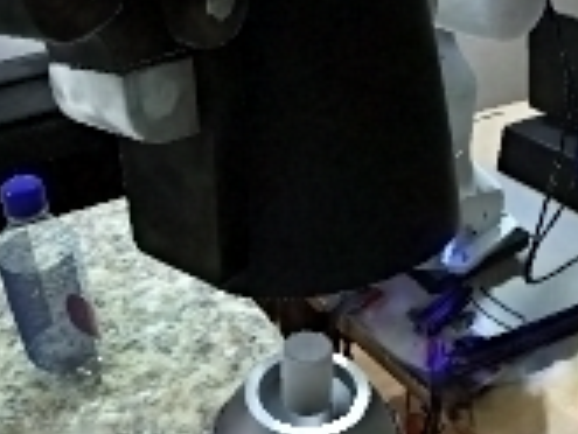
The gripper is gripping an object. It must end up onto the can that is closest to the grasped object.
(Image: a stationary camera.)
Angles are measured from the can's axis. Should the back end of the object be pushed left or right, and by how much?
Right, 12°

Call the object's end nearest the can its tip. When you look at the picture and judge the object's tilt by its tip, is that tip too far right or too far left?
The tip is too far right.

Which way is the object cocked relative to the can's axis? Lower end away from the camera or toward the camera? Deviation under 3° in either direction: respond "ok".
toward

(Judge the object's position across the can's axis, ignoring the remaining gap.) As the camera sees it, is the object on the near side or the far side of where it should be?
the near side

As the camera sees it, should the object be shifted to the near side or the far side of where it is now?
the far side

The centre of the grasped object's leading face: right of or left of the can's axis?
right

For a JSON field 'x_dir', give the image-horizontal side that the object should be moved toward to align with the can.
left
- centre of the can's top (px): (307, 346)
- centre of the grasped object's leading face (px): (328, 234)
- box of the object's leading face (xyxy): [199, 186, 462, 301]
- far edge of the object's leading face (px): (332, 191)
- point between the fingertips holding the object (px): (293, 210)
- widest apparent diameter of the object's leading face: 267 px
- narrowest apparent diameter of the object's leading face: 103 px
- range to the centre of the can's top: 14.3 cm
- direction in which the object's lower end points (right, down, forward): [0.21, 0.88, 0.43]
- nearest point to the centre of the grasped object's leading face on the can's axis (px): (309, 227)
